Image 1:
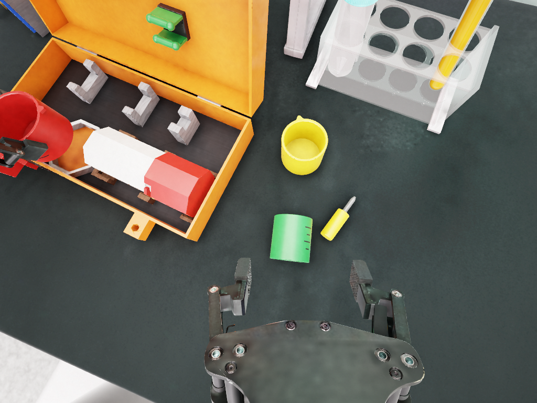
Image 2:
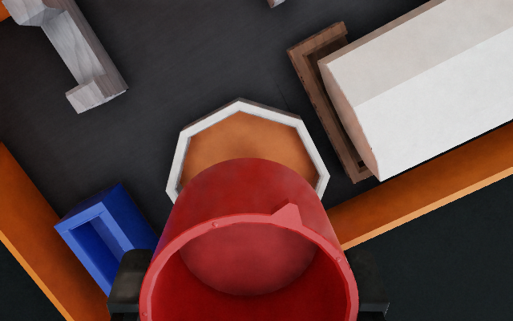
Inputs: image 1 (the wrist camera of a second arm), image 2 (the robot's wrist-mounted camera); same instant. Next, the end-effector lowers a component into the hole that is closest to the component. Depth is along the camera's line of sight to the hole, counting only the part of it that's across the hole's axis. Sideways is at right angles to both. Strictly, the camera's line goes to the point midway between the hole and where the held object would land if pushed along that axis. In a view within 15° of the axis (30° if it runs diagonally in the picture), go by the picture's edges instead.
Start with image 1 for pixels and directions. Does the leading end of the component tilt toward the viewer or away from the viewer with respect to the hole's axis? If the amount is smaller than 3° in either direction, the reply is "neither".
neither
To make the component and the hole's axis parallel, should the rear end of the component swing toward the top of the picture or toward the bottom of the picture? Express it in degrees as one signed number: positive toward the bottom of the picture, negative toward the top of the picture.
-2
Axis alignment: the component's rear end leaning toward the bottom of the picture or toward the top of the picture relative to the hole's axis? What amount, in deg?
down, 2°
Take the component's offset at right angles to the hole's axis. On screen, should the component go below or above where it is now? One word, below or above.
above
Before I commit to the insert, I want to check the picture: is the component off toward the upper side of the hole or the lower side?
It's off toward the lower side in the picture.
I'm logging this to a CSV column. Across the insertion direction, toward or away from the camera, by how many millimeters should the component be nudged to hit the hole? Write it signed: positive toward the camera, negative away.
2
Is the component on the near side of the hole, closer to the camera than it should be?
No
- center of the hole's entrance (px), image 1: (74, 146)
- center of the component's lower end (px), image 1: (48, 137)
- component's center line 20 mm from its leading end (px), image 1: (31, 128)
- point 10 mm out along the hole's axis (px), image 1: (67, 142)
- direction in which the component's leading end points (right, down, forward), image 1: [0.04, 0.20, 0.98]
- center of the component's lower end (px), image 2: (248, 231)
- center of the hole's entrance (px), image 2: (247, 184)
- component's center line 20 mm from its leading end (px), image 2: (248, 263)
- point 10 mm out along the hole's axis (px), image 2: (247, 192)
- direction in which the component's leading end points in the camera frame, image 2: [-0.03, -0.32, 0.95]
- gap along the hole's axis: 31 mm
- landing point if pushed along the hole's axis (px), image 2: (249, 197)
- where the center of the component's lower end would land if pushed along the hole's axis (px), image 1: (69, 149)
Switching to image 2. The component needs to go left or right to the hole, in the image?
Left
